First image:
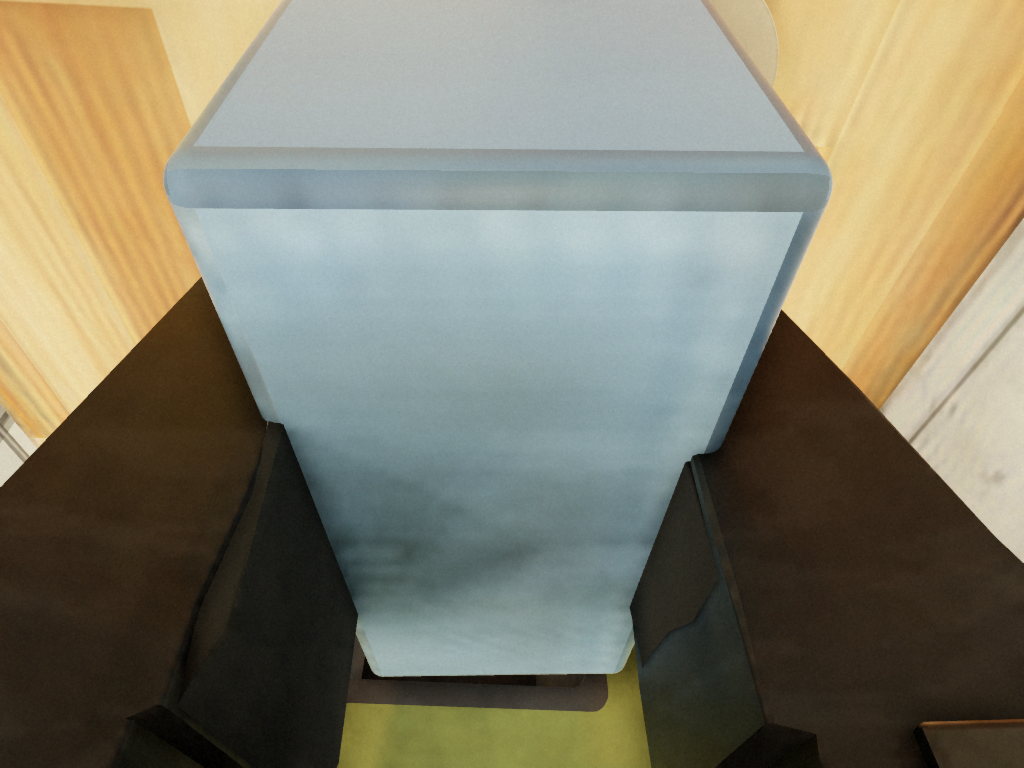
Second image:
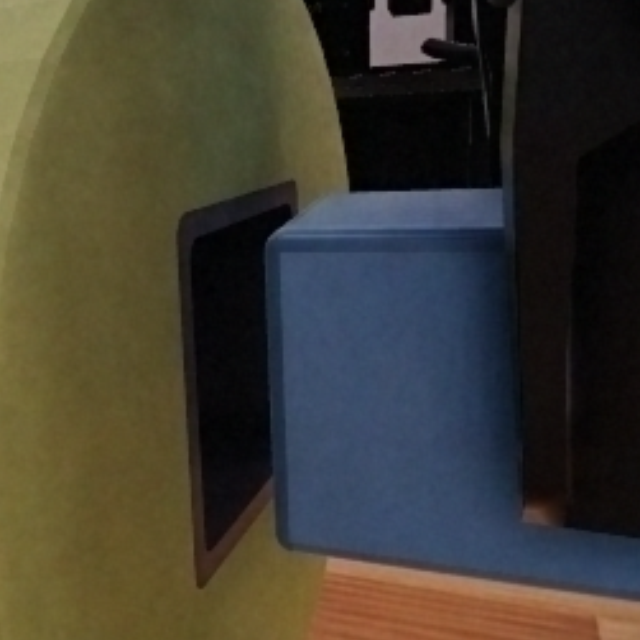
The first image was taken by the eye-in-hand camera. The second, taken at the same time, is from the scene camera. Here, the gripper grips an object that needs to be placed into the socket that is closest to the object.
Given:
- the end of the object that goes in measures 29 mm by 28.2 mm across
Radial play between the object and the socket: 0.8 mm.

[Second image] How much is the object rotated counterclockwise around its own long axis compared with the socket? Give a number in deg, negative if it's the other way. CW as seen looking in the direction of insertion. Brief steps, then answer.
Across its leading end, its midline runs from (292, 209) to (301, 484)
Matched to the socket, that would run from (293, 209) to (301, 485)
So it's rolled about 1° counterclockwise
Answer: +1
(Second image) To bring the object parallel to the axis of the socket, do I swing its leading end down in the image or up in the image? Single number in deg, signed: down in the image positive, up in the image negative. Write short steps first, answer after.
Leading end at (297, 351)
10 mm back along its center line: (403, 357)
If it were straight, that would be at (401, 359)
The difference has a component of 3.1 px up in the image
At about 10.62 px/mm, that's 3.1 / 10.62 = 0.3 mm
Its rear end leans asin(0.3 / 10) = 2° that way, so its leading end points down in the image
Answer: -2
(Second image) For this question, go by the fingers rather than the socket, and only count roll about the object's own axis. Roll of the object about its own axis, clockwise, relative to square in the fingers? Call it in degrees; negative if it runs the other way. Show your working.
Across its leading end, its midline runs from (292, 209) to (301, 484)
Square in the fingers, that would run from (292, 209) to (301, 483)
So it's rolled about 1° clockwise
Answer: +1
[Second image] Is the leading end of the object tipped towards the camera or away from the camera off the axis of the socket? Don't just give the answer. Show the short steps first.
Leading end at (297, 351)
10 mm back along its center line: (403, 357)
If it were straight, that would be at (401, 359)
The difference has a component of 2.1 px away from the camera
At about 1.96 px/mm, that's 2.1 / 1.96 = 1.1 mm
Its rear end leans asin(1.1 / 10) = 6° that way, so its leading end points towards the camera
Answer: Towards
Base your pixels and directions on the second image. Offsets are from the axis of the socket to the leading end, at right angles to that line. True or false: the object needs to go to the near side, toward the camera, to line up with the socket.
False
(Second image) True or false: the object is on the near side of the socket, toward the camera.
True
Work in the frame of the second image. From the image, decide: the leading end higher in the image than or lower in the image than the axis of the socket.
Higher
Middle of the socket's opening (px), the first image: (468, 562)
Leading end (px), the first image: (498, 559)
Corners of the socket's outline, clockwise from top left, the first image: (372, 460), (570, 475), (587, 688), (333, 677)
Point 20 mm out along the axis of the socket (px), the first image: (484, 479)
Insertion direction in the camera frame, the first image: [-0.13, 0.67, 0.73]
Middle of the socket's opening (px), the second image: (253, 358)
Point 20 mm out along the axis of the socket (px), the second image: (453, 376)
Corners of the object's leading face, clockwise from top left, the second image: (259, 233), (316, 192), (323, 432), (272, 555)
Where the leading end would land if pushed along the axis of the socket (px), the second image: (241, 346)
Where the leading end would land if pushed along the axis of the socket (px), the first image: (492, 579)
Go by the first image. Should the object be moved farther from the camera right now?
Yes
